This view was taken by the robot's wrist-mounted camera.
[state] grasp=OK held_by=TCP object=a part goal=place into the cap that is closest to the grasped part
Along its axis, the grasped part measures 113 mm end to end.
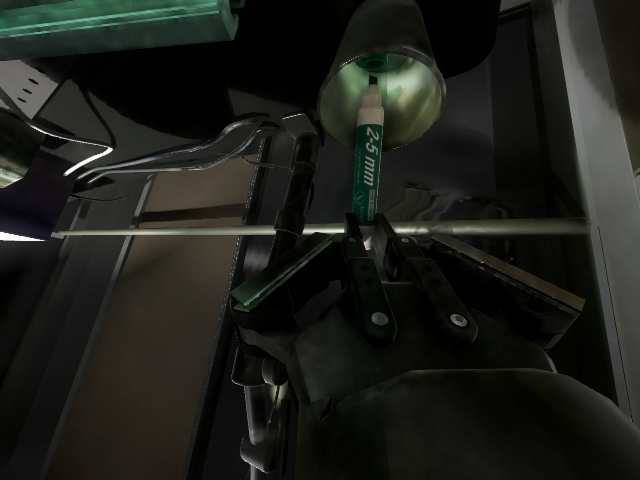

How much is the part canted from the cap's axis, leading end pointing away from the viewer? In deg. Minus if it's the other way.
+6

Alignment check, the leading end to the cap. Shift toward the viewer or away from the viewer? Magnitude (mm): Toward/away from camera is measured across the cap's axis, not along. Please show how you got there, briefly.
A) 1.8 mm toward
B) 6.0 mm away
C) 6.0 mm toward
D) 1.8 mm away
Leading end at (372, 75), cap at (373, 64)
Gap along the axis ≈ 3.6 mm
Pushed straight in, it lands at (372, 68)
Its miss has a component of 3.8 px away from the viewer
Scale that way ≈ 0.63 px/mm
Offset = 3.8 / 0.63 = 6.0 mm
Answer: C

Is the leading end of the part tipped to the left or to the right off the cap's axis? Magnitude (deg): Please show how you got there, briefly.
Leading end at (372, 75)
50 mm back along its center line: (366, 157)
If it were straight, that would be at (368, 158)
The difference has a component of 1.4 px to the left
At about 1.47 px/mm, that's 1.4 / 1.47 = 1.0 mm
Its rear end leans asin(1.0 / 50) = 1° that way, so its leading end points to the right
Answer: right, 1 degree

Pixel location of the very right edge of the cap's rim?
(383, 63)

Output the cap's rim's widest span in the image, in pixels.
21 px

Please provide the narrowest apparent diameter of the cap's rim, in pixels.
8 px

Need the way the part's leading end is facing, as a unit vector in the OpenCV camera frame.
[0.03, -0.98, -0.21]

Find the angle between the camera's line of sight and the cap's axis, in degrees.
71 degrees

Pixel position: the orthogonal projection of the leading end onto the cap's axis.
(373, 71)
